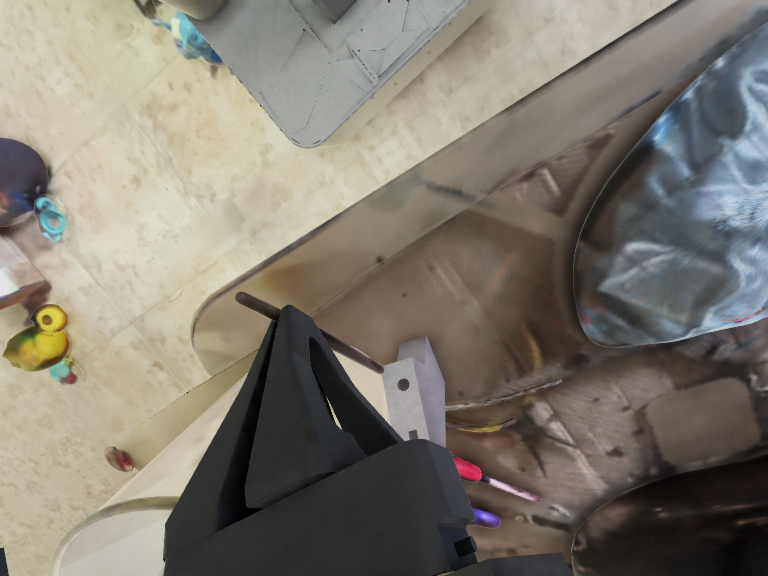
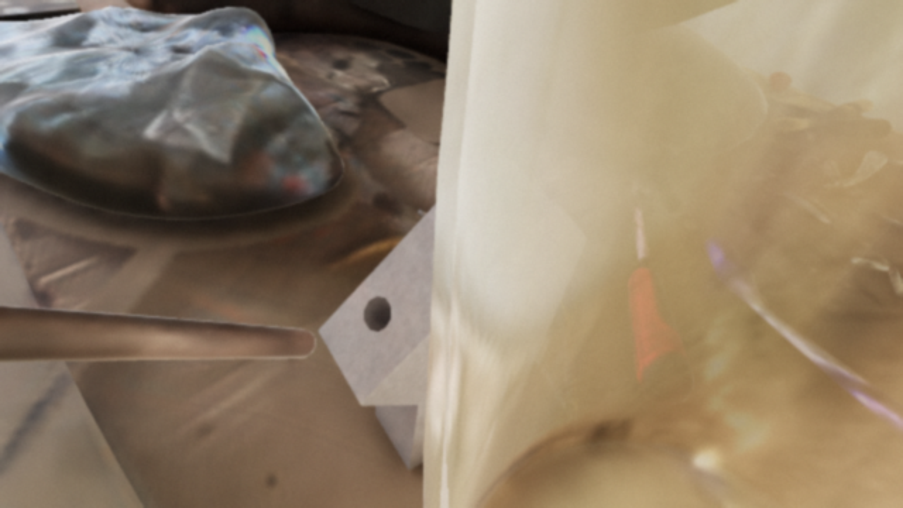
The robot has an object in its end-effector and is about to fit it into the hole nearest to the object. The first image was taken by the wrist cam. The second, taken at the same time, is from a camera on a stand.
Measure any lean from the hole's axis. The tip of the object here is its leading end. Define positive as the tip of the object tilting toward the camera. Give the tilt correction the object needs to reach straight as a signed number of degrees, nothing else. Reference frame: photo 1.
-6
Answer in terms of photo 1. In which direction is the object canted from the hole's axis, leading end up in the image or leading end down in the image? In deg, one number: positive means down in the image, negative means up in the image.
1
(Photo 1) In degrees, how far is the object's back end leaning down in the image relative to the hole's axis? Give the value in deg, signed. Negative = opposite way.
-1
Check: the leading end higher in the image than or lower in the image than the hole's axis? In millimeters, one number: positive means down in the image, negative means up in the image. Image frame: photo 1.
-2.0
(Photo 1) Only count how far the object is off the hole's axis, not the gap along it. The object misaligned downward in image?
No
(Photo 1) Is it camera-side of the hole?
No.
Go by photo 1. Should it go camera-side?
Yes.
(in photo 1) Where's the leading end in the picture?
[382, 370]
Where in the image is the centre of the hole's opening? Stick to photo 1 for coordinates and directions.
[403, 384]
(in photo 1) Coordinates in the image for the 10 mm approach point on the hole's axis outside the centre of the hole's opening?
[396, 381]
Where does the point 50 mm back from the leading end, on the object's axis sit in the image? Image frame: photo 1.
[327, 342]
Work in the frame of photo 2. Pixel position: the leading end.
[311, 343]
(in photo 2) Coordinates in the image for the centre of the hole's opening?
[377, 314]
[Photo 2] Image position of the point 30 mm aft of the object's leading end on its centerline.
[130, 343]
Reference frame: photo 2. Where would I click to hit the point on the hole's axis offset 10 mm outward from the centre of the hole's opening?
[345, 305]
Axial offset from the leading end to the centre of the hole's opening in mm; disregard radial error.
16.1 mm
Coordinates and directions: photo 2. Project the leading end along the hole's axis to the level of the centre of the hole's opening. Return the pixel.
[368, 351]
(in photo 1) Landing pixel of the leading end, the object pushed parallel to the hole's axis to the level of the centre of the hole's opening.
[393, 376]
